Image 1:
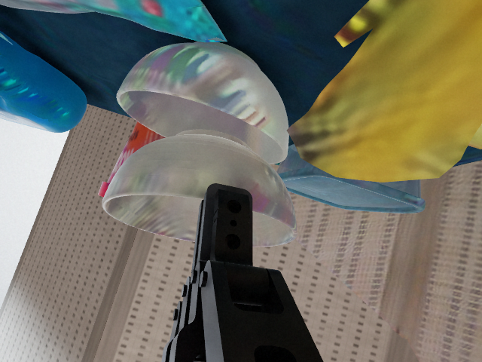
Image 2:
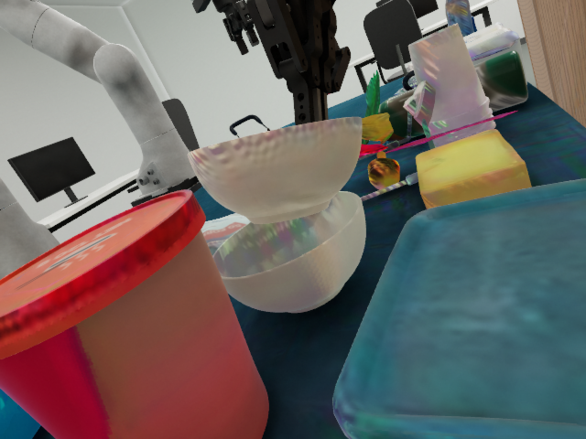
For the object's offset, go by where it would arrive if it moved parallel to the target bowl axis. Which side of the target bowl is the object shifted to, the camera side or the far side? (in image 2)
The camera side, 4 mm.

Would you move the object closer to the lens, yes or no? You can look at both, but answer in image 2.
No

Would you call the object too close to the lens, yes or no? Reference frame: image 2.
Yes

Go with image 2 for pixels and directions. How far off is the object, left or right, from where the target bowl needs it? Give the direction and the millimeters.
10 mm right

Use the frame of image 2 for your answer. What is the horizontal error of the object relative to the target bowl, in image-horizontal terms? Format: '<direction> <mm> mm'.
right 10 mm

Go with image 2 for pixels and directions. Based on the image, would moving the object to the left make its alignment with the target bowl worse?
No

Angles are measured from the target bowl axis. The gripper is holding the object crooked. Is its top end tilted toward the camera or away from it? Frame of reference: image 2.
away

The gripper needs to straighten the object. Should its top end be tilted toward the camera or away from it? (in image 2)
toward

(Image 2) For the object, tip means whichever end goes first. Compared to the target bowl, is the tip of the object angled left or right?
Left.

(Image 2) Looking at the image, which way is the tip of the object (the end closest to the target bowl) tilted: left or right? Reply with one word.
left

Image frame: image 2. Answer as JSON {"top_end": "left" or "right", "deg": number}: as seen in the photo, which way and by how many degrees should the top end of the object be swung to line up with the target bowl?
{"top_end": "left", "deg": 12.6}
